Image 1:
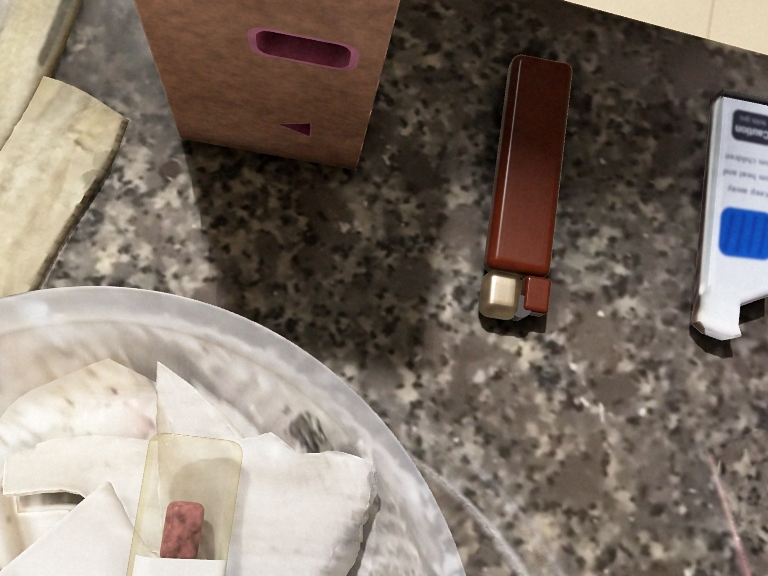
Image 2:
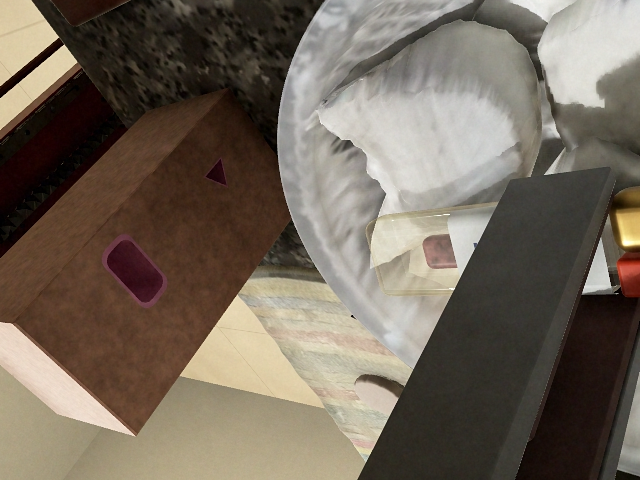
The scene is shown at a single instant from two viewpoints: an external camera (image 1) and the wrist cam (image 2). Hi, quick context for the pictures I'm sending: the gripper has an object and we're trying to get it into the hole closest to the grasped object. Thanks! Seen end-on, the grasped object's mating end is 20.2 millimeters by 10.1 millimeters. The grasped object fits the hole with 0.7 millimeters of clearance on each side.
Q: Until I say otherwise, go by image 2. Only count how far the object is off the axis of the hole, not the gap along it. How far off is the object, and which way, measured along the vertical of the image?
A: 3.3 mm toward the top
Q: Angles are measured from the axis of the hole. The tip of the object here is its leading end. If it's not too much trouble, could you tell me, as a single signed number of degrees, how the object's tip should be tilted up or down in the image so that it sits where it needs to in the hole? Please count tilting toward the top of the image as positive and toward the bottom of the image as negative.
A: +1.7°
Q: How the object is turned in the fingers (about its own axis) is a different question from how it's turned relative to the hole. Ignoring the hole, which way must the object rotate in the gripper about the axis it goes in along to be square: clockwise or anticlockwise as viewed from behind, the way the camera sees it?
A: anticlockwise
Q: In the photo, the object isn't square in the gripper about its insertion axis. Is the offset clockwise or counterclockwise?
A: Clockwise
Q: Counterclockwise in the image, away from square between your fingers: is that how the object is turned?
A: No
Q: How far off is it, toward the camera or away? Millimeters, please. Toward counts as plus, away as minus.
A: -14.8 mm
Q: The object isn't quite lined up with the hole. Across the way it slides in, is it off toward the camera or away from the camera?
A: away
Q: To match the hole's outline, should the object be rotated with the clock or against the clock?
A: against
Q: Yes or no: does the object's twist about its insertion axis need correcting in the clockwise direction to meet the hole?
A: No
